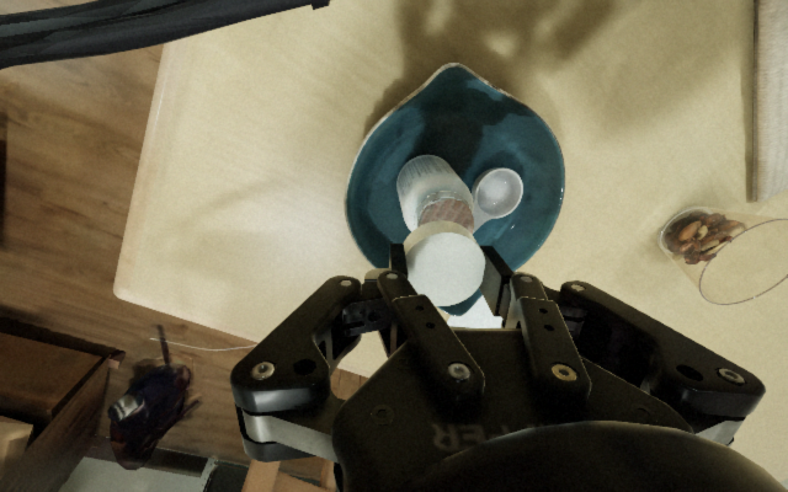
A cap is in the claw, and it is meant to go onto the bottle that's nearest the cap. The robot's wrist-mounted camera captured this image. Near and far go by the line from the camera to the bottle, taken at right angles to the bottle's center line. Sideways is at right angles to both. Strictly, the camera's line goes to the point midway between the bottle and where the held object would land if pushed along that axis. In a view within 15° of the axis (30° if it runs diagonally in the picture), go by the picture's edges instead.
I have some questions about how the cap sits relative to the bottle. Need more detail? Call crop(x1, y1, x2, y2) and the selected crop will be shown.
crop(340, 170, 500, 330)
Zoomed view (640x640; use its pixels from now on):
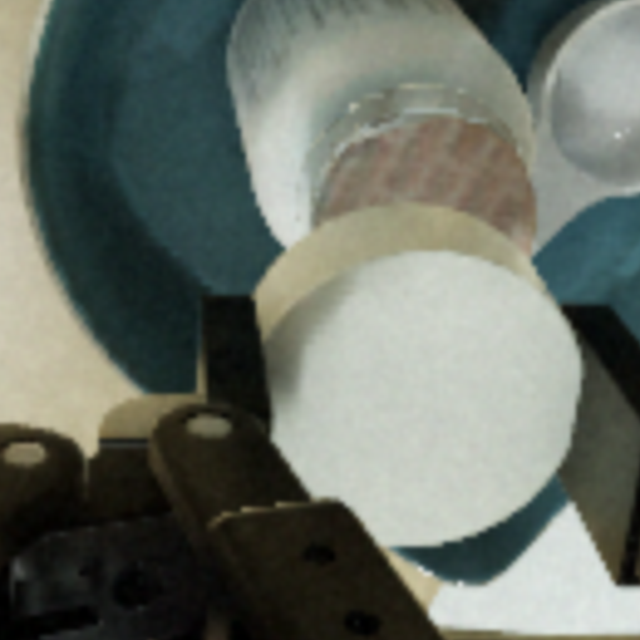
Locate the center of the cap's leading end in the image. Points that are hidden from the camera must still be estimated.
(395, 350)
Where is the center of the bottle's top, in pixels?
(428, 225)
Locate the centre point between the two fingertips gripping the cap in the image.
(394, 358)
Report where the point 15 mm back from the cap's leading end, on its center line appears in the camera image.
(413, 401)
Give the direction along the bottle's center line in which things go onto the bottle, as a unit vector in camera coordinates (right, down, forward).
[-0.07, -0.50, 0.87]
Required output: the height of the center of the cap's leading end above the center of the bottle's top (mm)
29.5 mm
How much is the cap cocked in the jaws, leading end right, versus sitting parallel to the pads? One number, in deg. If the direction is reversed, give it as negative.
0
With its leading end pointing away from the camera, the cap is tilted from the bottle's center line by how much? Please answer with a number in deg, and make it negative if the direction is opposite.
6
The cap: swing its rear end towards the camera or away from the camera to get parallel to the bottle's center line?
Away
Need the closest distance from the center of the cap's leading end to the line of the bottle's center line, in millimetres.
11.6 mm
